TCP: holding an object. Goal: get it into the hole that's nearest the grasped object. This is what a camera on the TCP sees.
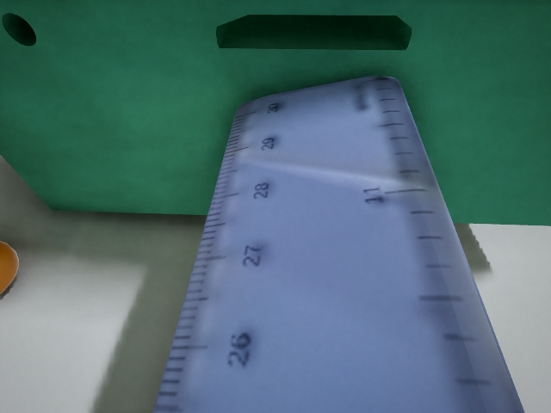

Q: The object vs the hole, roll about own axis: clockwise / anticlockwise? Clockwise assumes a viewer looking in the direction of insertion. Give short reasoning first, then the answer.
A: Across its leading end, its midline runs from (239, 104) to (390, 73)
Matched to the hole, that would run from (234, 87) to (386, 92)
So it's rolled about 14° anticlockwise
So: Anticlockwise
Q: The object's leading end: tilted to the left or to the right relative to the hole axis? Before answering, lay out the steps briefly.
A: Leading end at (309, 89)
30 mm back along its center line: (309, 214)
If it were straight, that would be at (318, 202)
The difference has a component of 10.9 px to the left
At about 8.02 px/mm, that's 10.9 / 8.02 = 1.4 mm
Its back end leans asin(1.4 / 30) = 3° that way, so its leading end points to the right
So: Right
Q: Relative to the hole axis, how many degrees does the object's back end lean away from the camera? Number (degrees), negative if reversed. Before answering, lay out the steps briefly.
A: Leading end at (309, 89)
30 mm back along its center line: (309, 214)
If it were straight, that would be at (318, 202)
The difference has a component of 11.0 px further from the camera
At about 5.27 px/mm, that's 11.0 / 5.27 = 2.1 mm
Its back end leans asin(2.1 / 30) = 4° that way, so its leading end points nearer to the camera
So: 4
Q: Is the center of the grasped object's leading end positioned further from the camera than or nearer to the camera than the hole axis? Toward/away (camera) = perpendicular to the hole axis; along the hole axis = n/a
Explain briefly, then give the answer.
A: Leading end at (309, 89), hole at (312, 32)
Gap along the axis ≈ 2.1 mm
Pushed straight in, it lands at (309, 85)
Its miss has a component of 50.6 px further from the camera
Scale that way ≈ 5.59 px/mm
Offset = 50.6 / 5.59 = 9.1 mm
So: Further
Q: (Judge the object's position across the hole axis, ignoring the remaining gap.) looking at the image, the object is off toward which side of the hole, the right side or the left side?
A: the left side
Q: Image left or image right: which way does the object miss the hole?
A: Image left
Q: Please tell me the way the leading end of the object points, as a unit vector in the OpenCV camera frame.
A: [0.08, -0.79, 0.61]
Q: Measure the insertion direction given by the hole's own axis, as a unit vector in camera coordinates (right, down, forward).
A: [0.05, -0.74, 0.67]
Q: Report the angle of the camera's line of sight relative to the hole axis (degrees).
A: 16
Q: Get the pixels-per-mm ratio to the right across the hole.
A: 5.9
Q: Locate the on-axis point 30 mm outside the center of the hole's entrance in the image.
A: (325, 127)
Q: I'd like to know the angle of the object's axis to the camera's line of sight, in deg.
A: 30
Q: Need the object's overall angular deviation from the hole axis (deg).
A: 5
